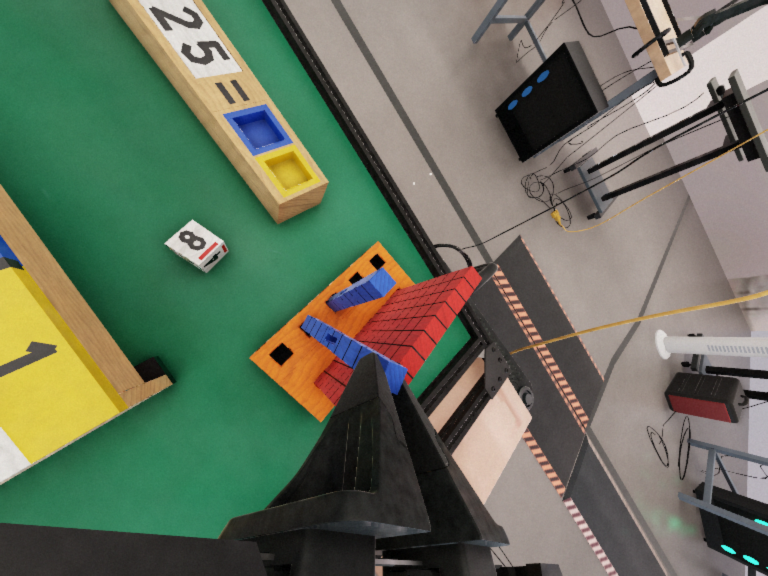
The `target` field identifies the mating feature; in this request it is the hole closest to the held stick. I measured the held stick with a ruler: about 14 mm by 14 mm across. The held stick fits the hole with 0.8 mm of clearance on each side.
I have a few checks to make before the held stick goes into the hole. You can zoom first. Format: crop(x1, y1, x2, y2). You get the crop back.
crop(260, 270, 360, 370)
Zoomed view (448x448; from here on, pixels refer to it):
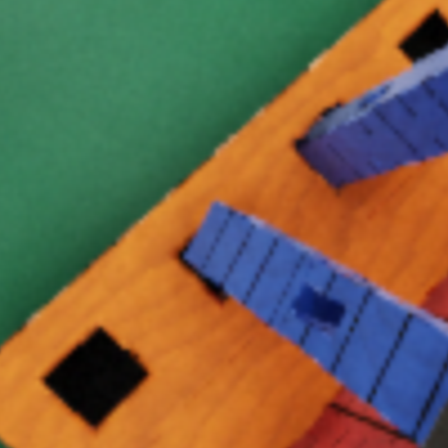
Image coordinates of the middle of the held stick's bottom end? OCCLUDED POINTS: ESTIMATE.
(226, 240)
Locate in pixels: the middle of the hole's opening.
(225, 254)
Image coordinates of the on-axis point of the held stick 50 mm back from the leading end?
(308, 294)
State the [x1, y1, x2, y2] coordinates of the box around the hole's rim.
[171, 202, 277, 306]
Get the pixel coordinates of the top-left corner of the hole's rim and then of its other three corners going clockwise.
(171, 255), (227, 202), (277, 253), (224, 306)
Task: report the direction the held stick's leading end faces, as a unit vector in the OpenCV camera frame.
[-0.56, -0.07, 0.83]
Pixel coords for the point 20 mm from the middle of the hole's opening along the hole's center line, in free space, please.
(240, 252)
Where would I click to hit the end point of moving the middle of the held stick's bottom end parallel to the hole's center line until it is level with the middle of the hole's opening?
(223, 241)
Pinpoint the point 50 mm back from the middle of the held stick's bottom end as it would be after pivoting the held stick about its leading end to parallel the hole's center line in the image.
(269, 231)
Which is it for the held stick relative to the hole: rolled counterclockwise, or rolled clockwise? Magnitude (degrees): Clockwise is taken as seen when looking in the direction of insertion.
counterclockwise, 21°
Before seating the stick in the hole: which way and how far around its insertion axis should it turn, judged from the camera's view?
clockwise 21°
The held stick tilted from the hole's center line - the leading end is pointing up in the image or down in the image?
up
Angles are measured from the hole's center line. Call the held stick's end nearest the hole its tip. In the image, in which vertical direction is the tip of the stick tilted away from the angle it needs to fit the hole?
Up
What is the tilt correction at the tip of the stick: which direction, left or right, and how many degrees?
Right, 9°
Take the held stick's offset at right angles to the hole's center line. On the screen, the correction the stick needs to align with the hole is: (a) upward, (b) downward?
(b) downward
